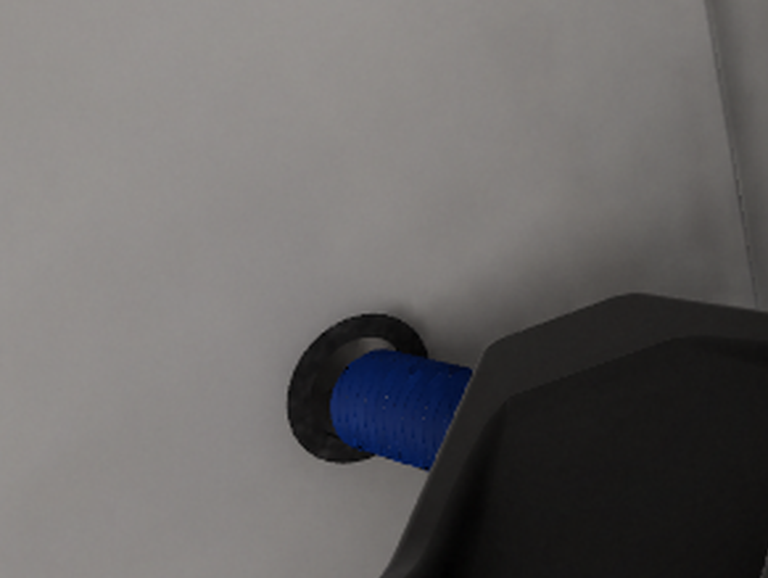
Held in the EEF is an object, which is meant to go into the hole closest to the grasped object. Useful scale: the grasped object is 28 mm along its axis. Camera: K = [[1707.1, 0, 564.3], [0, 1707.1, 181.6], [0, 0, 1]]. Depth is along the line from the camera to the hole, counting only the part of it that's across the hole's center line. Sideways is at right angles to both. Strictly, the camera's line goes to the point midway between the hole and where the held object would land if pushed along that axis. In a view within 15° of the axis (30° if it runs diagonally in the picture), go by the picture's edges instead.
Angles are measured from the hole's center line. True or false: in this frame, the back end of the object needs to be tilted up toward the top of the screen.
False

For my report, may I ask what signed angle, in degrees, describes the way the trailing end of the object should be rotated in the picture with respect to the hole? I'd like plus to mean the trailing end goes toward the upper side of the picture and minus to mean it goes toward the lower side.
-13°
